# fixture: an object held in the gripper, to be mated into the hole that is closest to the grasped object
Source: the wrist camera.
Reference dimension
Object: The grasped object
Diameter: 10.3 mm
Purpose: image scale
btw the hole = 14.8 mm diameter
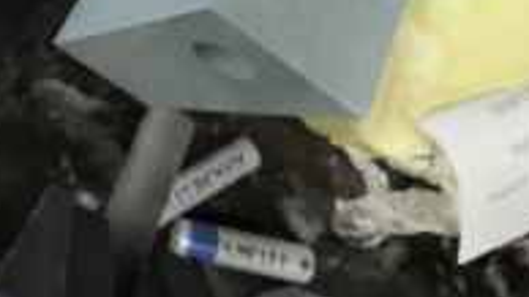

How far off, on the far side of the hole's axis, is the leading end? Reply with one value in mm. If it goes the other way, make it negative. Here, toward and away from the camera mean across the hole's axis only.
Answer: 7
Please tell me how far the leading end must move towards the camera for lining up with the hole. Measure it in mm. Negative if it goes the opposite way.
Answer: 7
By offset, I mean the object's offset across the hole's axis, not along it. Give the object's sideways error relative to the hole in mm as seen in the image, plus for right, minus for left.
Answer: -5 mm
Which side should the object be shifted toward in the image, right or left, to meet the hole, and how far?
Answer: Right, 5 mm
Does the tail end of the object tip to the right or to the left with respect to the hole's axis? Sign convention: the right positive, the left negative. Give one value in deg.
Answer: 5
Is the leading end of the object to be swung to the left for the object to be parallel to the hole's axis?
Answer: no
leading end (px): (172, 114)
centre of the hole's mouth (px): (224, 61)
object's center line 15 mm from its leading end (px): (145, 183)
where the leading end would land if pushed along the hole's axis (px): (199, 59)
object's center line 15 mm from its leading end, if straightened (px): (138, 182)
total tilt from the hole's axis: 10 degrees
